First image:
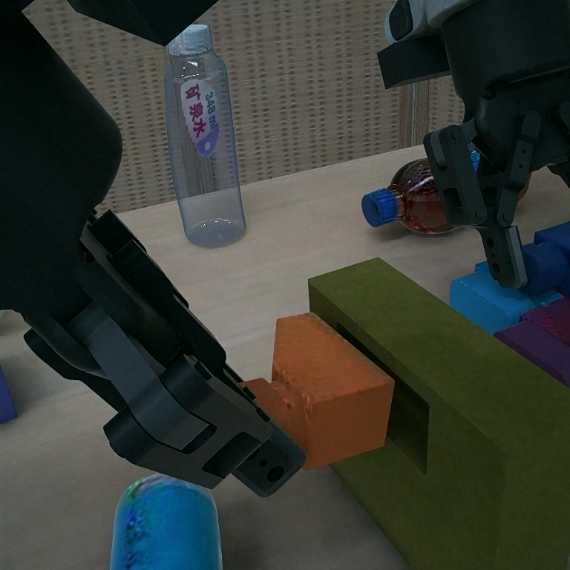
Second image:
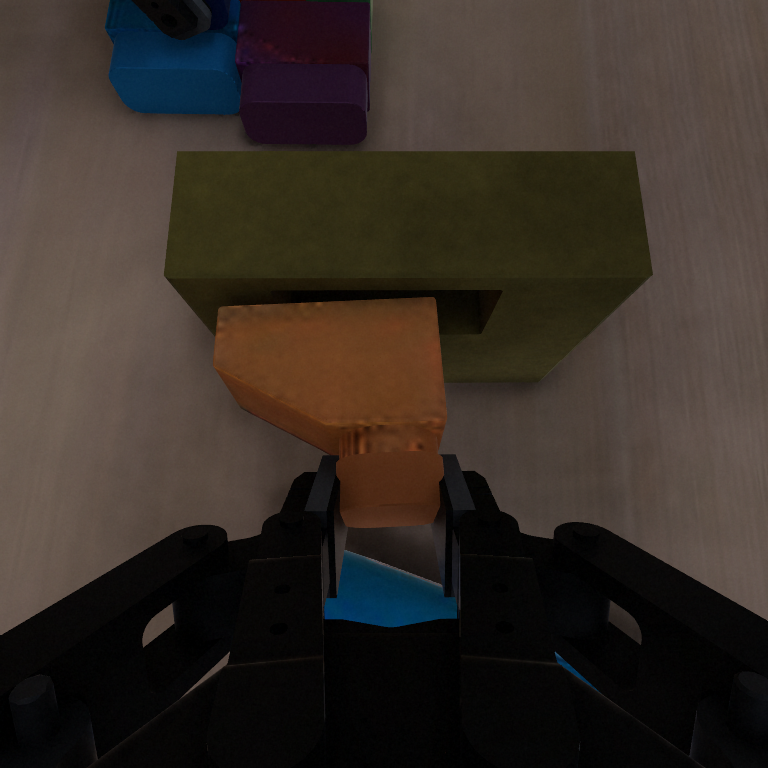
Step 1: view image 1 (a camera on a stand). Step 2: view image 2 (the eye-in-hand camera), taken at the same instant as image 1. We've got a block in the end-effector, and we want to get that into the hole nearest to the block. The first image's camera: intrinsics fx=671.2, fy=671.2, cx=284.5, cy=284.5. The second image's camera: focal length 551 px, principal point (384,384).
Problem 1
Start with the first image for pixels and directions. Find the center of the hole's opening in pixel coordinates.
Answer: (378,393)

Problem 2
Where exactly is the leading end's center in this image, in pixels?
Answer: (347,374)

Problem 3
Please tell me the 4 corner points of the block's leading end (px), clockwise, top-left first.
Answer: (313,310), (396,380), (385,447), (306,370)

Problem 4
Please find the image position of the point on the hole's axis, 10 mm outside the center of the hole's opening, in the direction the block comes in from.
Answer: (357,402)

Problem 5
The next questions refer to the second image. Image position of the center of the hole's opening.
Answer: (386,314)

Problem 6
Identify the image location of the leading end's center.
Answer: (332,328)

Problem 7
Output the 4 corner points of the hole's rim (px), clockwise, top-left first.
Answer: (269,290), (503,289), (481,334), (289,335)

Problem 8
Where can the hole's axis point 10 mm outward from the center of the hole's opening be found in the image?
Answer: (386,345)

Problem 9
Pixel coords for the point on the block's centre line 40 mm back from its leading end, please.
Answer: (333,455)

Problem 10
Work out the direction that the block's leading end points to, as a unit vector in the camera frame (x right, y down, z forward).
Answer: [-0.05, -0.91, 0.42]

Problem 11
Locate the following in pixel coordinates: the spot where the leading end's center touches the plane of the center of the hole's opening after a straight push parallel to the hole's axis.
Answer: (332,313)

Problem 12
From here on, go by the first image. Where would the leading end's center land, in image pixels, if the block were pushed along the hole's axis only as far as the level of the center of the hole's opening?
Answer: (356,371)

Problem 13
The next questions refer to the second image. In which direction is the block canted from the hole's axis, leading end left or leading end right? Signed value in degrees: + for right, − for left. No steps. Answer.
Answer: -2.0

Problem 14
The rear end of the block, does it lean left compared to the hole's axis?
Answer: No

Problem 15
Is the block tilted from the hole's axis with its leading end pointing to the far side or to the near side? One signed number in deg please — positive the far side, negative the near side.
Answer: 9.7

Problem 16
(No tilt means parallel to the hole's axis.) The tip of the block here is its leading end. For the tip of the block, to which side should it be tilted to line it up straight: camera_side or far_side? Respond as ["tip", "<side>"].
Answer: ["tip", "camera_side"]

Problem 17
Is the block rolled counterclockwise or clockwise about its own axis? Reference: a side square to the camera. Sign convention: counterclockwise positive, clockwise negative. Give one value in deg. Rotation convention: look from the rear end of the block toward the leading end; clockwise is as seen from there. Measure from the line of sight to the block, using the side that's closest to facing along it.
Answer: 4.9

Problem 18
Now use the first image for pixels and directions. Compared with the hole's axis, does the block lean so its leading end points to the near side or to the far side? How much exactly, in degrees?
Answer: Far side, 8.4°
